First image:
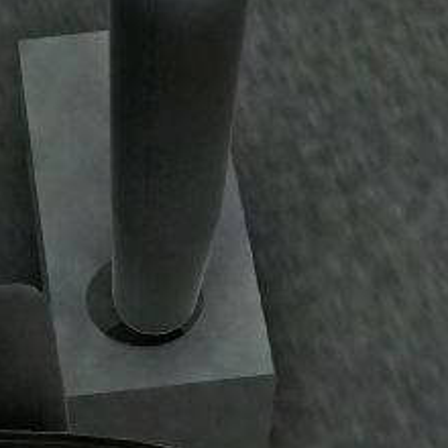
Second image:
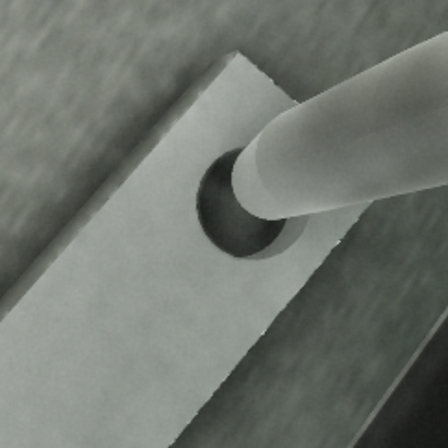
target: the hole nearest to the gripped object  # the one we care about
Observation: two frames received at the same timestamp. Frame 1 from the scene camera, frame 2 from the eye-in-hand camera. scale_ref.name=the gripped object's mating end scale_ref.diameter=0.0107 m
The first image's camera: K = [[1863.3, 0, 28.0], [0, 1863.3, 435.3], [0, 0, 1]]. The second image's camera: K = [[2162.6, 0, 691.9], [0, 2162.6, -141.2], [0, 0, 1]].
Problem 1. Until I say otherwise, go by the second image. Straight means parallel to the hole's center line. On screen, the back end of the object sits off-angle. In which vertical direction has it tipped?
Up
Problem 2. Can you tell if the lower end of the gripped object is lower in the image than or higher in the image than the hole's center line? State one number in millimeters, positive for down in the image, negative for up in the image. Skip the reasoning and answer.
-2
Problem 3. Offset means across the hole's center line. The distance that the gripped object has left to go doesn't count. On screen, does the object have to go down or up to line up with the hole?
Down
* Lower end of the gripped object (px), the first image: [153, 304]
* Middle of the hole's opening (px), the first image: [144, 298]
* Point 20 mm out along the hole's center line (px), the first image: [145, 191]
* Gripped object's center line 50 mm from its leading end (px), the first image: [185, 37]
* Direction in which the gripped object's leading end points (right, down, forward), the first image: [0.01, 0.41, 0.91]
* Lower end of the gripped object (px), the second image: [268, 181]
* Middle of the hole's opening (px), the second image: [254, 202]
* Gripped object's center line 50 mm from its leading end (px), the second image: [383, 119]
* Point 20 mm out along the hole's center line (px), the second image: [285, 201]
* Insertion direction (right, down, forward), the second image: [-0.36, 0.15, 0.92]
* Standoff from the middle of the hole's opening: 3 mm
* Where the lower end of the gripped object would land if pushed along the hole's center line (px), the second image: [264, 181]
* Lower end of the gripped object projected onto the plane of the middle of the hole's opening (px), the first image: [153, 316]
